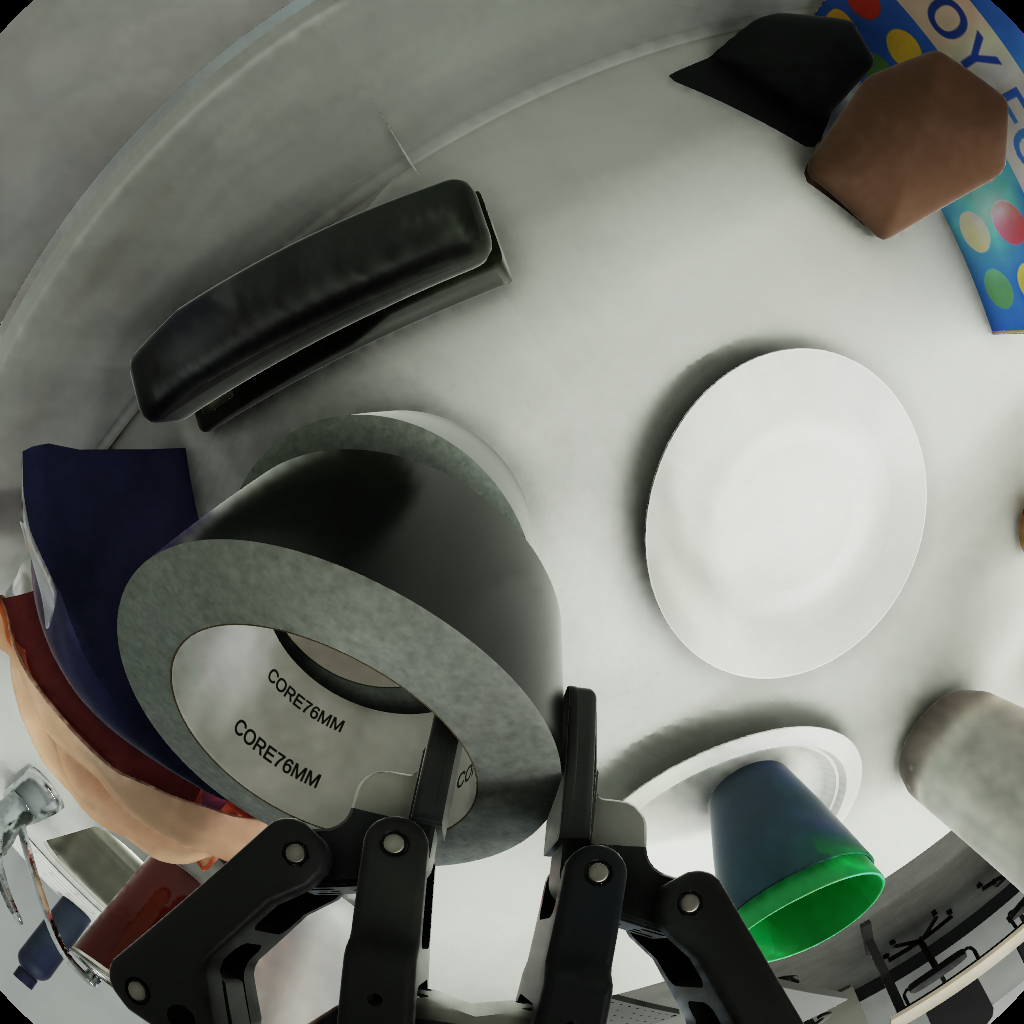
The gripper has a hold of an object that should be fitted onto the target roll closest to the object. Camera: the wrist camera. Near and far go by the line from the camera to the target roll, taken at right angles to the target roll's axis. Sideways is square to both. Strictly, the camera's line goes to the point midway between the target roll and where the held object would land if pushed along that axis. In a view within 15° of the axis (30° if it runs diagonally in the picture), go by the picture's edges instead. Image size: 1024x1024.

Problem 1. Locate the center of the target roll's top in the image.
[364, 586]

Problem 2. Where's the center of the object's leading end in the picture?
[374, 628]

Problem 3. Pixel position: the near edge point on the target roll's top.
[468, 453]

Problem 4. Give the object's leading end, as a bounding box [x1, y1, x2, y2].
[219, 448, 560, 745]

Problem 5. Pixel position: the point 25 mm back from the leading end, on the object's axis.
[346, 683]

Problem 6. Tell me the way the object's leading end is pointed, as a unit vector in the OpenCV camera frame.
[0.08, -0.41, 0.91]

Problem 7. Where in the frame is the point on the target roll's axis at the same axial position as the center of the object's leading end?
[353, 599]

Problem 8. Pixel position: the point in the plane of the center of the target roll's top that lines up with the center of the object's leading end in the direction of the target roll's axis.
[384, 613]

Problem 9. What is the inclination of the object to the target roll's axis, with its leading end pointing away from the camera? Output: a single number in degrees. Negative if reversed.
-10

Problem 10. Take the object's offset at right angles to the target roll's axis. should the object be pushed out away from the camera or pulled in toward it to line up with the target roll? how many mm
pulled in toward the camera, 3.5 mm

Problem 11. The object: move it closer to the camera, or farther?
Closer
